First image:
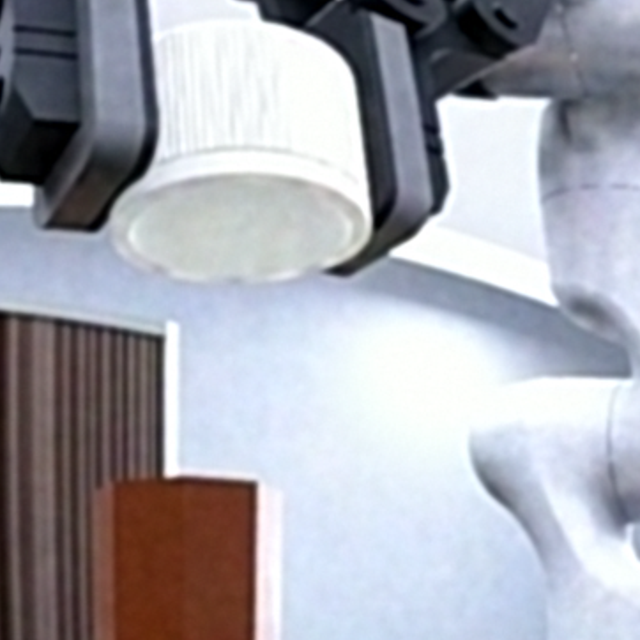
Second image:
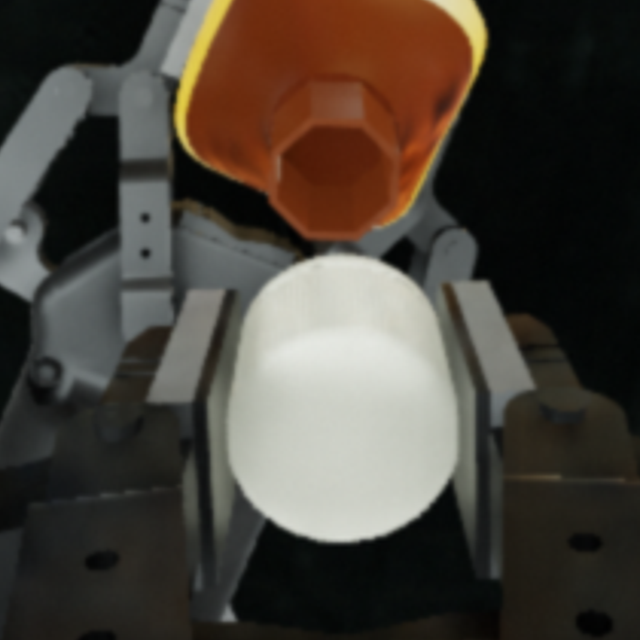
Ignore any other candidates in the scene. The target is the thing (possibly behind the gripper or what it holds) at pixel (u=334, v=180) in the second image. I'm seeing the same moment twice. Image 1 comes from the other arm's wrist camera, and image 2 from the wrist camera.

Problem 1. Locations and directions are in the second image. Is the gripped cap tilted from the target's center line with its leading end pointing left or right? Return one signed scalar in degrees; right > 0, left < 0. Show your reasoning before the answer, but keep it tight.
Leading end at (340, 350)
20 mm back along its center line: (343, 418)
If it were straight, that would be at (344, 431)
The difference has a component of 0.3 px left
At about 7.93 px/mm, that's 0.3 / 7.93 = 0.0 mm
Its rear end leans asin(0.0 / 20) = 0° that way
Answer: 0

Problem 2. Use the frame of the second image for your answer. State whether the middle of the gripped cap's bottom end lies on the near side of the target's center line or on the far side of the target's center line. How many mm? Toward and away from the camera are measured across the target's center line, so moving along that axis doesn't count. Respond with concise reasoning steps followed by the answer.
The second image: leading end at (340, 350), target at (334, 180)
The first image: leading end at (240, 234), target at (186, 489)
Let g be the gap along the axis, d the offset away from the second image's camera, and s the offset to the right in the second image
s ≈ 0.0 mm
In the second image it looks 24.4 mm out along the axis: 0.36 g + 0.93 d = 24.4
In the first image it looks 33.1 mm out along the axis: 0.99 g + 0.14 d - 0.06 s = 33.1
Solving: g = 31.4 mm, d = 14.1 mm
Answer: 14.1 mm to the far side
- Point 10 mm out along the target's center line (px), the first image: (186, 417)
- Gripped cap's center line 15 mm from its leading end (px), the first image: (234, 140)
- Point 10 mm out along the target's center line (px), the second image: (335, 203)
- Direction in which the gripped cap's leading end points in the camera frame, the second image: [-0.04, -0.20, 0.98]
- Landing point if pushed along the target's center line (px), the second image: (337, 255)
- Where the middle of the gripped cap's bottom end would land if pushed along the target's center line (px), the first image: (240, 474)

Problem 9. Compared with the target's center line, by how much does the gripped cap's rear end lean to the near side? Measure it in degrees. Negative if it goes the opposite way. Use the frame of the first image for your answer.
-4
